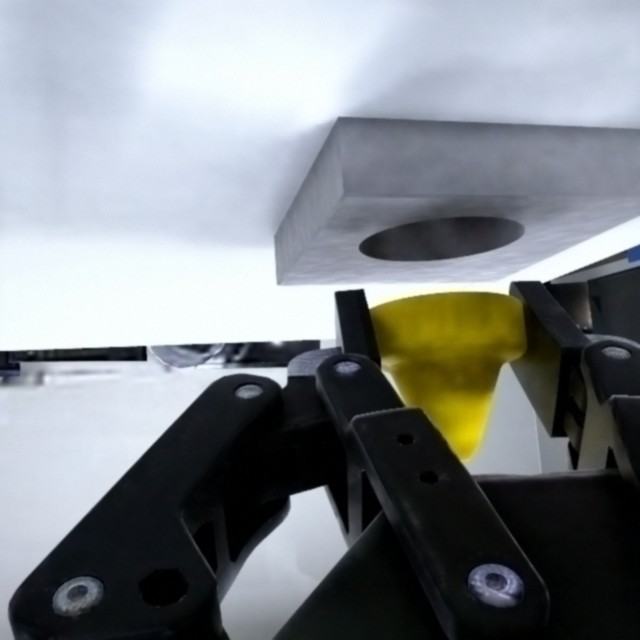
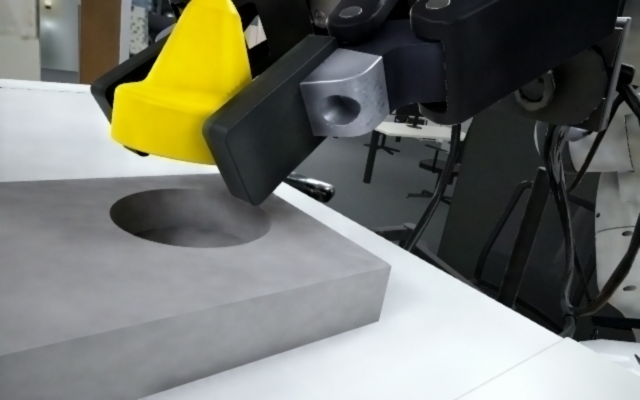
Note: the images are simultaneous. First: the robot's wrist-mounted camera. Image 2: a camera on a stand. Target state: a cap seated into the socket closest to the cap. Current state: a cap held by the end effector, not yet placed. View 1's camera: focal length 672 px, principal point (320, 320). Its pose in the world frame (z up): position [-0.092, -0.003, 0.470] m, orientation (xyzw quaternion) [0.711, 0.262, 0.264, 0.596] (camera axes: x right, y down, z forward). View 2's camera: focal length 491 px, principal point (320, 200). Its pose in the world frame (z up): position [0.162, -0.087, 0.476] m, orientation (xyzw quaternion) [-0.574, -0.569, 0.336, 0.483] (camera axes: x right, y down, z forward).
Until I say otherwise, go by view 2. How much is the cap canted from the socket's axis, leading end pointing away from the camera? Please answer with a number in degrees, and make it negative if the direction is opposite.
-4

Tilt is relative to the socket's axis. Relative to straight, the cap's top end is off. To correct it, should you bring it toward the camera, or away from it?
toward

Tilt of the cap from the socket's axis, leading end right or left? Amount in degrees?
3° left

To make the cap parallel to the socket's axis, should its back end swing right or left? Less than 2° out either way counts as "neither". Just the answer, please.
Left

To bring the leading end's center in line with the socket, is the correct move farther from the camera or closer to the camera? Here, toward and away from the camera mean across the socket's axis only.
Closer

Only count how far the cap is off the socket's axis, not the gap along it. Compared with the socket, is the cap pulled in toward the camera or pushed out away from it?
Pushed out
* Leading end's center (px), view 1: (439, 312)
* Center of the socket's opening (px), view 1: (440, 241)
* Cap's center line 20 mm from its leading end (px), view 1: (447, 395)
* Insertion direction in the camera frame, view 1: [-0.06, -0.99, 0.15]
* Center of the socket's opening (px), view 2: (194, 214)
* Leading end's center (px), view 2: (194, 146)
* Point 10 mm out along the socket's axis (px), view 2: (197, 177)
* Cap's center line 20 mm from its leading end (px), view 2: (206, 64)
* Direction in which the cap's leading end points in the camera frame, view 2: [-0.20, 0.95, 0.24]
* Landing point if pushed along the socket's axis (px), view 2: (188, 212)
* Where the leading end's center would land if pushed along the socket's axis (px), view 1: (433, 242)

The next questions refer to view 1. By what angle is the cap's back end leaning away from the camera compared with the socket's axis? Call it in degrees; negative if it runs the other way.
-5

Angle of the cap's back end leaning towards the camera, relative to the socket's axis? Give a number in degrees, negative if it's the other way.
5
